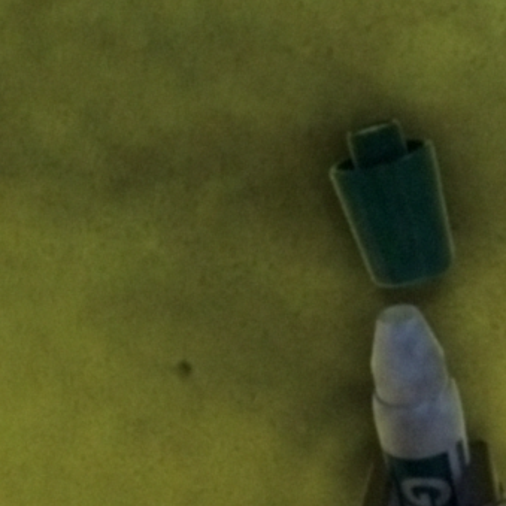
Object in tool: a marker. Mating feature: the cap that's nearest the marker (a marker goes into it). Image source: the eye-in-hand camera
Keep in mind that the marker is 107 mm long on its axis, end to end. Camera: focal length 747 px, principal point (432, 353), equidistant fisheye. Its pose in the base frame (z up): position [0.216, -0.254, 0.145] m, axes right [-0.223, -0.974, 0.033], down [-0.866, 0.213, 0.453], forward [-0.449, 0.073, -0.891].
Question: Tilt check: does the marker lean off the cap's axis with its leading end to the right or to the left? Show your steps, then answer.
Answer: Leading end at (397, 313)
30 mm back along its center line: (424, 441)
If it were straight, that would be at (437, 440)
The difference has a component of 13.5 px to the left
At about 4.77 px/mm, that's 13.5 / 4.77 = 2.8 mm
Its back end leans asin(2.8 / 30) = 5° that way, so its leading end points to the right
Answer: right

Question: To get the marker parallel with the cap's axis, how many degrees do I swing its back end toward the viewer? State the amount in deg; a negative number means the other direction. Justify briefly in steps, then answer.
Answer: Leading end at (397, 313)
30 mm back along its center line: (424, 441)
If it were straight, that would be at (437, 440)
The difference has a component of 2.5 px away from the viewer
At about 2.61 px/mm, that's 2.5 / 2.61 = 1.0 mm
Its back end leans asin(1.0 / 30) = 2° that way, so its leading end points toward the viewer
Answer: 2

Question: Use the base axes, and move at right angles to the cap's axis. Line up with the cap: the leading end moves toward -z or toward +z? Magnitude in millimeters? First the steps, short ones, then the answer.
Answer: Move to the right ≈ 5.3 mm, along [0.03, -0.99, -0.11]
Move away from the viewer ≈ 1.5 mm, along [0.00, 0.11, -0.99]
z: 5.3 × -0.11 + 1.5 × -0.99 = -2.1 mm
Answer: -z, 2.1 mm

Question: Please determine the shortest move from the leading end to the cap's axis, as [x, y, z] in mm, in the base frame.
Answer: [0.2, -5.1, -2.1]

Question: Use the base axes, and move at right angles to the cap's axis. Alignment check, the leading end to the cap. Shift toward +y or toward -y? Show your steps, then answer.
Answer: Move to the right ≈ 5.3 mm, along [0.03, -0.99, -0.11]
Move away from the viewer ≈ 1.5 mm, along [0.00, 0.11, -0.99]
y: 5.3 × -0.99 + 1.5 × 0.11 = -5.1 mm
Answer: -y

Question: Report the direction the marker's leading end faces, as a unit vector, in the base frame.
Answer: [1.00, -0.06, 0.03]

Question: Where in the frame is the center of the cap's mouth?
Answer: (413, 268)

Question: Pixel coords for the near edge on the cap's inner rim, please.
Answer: (418, 282)

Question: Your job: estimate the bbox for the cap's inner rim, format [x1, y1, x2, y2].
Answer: [376, 252, 451, 286]

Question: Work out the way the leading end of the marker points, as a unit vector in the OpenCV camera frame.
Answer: [-0.16, -0.86, -0.48]

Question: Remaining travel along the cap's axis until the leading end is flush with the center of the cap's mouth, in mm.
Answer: 7.2 mm

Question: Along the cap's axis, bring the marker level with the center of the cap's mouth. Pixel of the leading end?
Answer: (387, 279)
